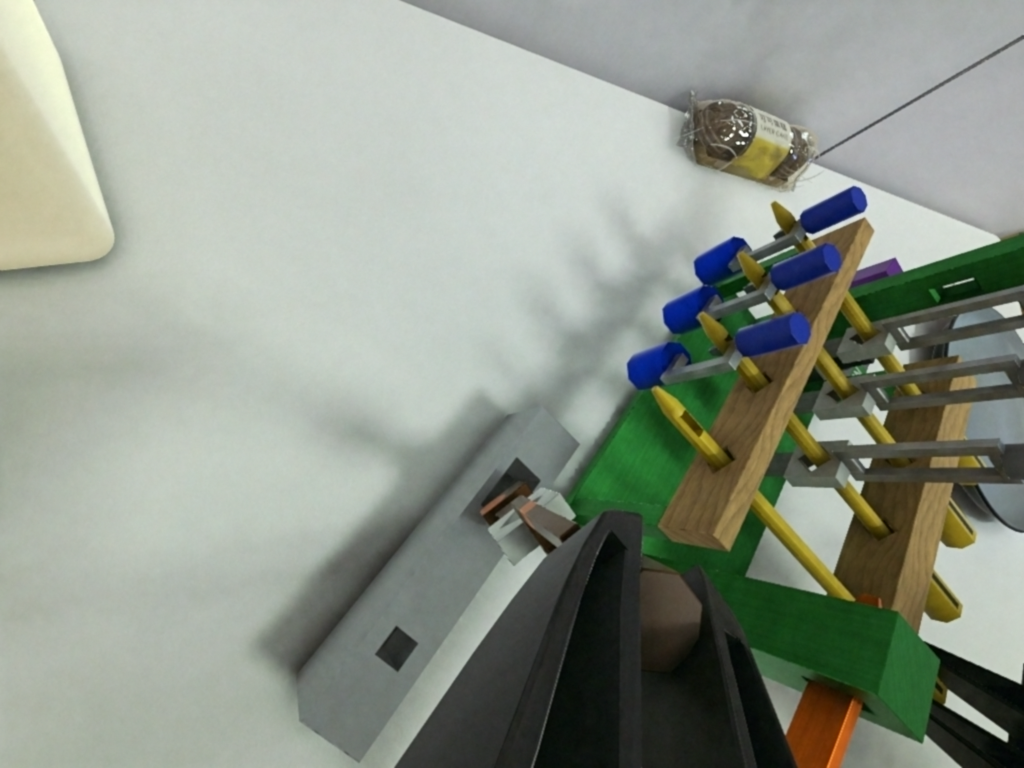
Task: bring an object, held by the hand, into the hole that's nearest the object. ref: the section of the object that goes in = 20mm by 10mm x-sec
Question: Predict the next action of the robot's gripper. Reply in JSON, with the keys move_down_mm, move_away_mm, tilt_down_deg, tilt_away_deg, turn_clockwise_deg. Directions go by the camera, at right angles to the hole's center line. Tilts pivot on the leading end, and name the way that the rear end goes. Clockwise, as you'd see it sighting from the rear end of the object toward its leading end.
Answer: {"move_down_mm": -5.6, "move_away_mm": 5.0, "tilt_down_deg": -4, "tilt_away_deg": 17, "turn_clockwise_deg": -13}
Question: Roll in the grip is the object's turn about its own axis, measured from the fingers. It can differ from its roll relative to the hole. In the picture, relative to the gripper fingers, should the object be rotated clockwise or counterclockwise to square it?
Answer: It should be rotated counterclockwise.
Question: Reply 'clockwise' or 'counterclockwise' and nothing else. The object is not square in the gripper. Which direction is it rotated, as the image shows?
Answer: clockwise
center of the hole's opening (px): (511, 492)
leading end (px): (506, 505)
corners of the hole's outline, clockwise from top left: (516, 456), (541, 480), (506, 529), (480, 504)
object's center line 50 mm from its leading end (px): (530, 523)
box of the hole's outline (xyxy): [480, 456, 541, 529]
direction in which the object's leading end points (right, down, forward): [-0.15, 0.15, 0.98]
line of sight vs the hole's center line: 26°
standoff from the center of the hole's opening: 6.8 mm
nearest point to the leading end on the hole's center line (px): (519, 492)
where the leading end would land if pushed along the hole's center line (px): (499, 504)
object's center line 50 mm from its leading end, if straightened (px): (576, 516)
